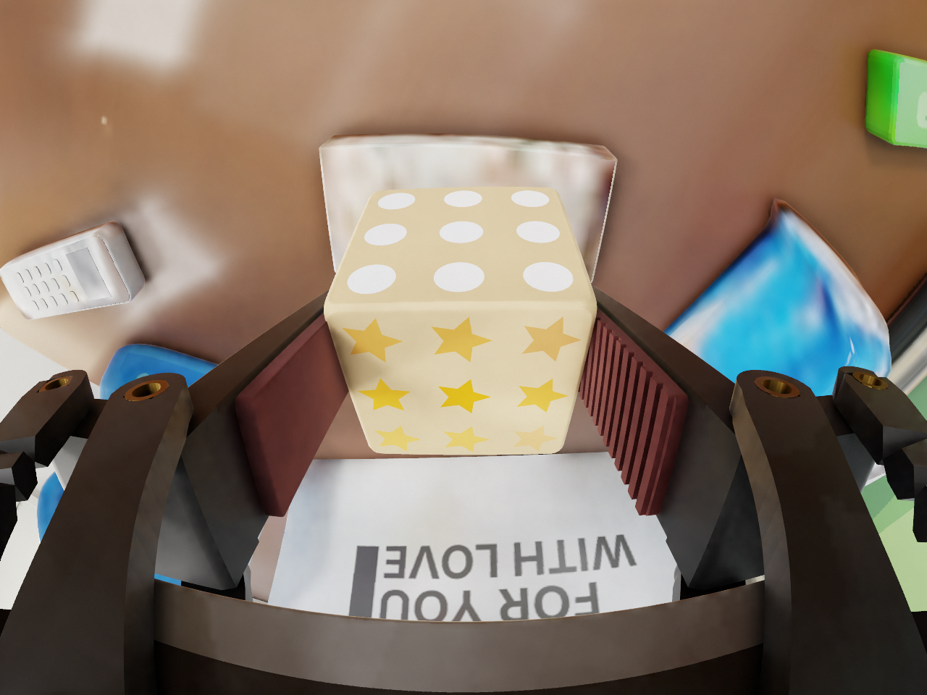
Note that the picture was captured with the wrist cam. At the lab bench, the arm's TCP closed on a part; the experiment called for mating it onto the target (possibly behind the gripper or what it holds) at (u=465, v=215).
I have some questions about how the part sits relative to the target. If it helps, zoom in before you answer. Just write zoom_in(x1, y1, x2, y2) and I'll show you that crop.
zoom_in(190, 10, 740, 560)
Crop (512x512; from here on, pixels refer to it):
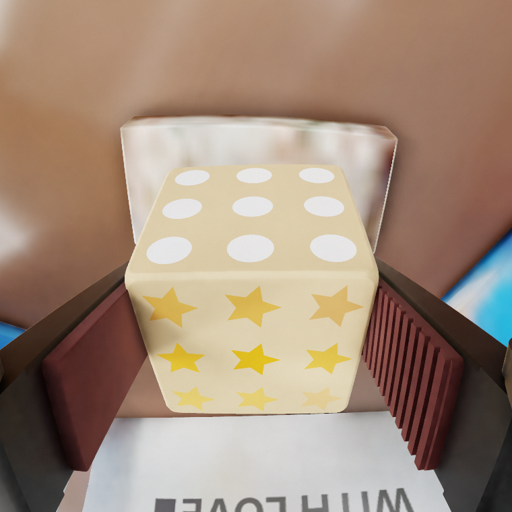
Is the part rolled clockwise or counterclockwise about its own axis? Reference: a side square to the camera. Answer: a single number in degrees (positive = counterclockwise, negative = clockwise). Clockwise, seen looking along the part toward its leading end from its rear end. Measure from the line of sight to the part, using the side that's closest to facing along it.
2.9
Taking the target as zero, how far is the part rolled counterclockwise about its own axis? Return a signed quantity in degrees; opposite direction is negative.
3.4
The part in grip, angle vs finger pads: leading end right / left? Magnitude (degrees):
Right, 1.2°
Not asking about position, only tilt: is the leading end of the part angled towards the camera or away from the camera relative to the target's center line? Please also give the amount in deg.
Towards, 4.4°
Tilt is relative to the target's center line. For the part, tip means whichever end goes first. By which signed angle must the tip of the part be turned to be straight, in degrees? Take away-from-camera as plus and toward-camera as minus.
+4.4°
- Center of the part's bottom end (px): (257,234)
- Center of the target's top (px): (256,191)
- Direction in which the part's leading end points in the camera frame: [0.02, -0.71, 0.71]
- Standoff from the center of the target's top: 38.1 mm
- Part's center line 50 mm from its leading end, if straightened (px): (252,331)
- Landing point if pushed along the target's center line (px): (259,192)
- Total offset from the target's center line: 1.3 mm
